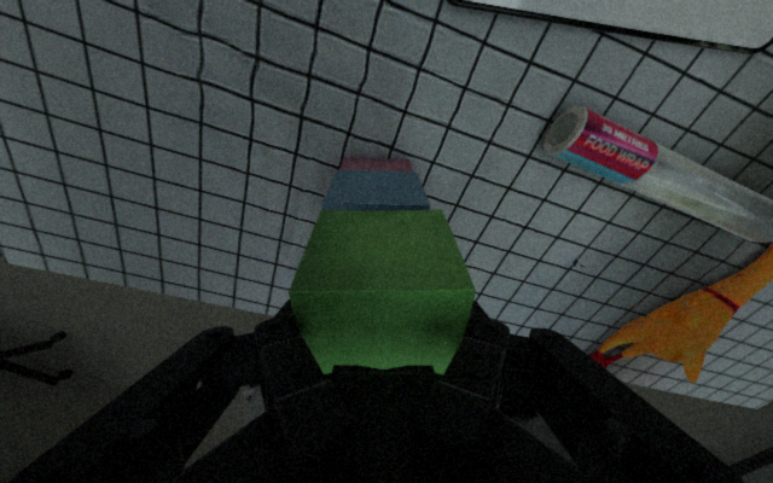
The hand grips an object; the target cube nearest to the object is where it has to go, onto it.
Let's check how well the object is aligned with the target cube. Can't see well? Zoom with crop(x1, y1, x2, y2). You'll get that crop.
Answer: crop(260, 140, 540, 420)
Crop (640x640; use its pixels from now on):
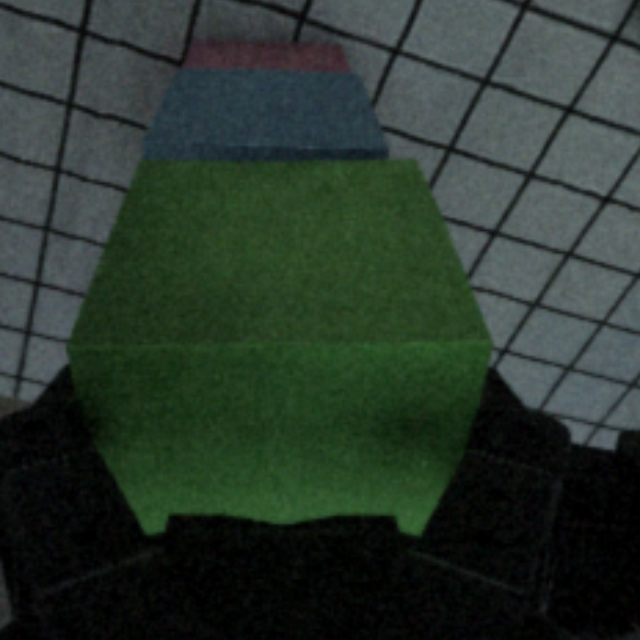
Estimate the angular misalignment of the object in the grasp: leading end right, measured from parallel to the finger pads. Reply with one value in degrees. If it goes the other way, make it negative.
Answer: -0.7
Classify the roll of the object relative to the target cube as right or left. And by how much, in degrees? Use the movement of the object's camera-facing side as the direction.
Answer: left, 2.1°
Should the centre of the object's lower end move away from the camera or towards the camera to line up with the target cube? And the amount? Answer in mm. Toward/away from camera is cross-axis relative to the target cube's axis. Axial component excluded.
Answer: away, 3.5 mm
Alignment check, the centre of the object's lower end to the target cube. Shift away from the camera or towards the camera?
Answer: away
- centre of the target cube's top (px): [262, 253]
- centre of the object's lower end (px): [279, 266]
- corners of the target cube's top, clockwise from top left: [137, 141], [391, 149], [365, 344], [155, 339]
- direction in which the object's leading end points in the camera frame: [-0.02, -0.54, 0.84]
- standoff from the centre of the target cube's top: 12.3 mm
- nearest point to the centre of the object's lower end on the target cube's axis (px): [262, 276]
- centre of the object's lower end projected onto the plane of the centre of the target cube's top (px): [279, 243]
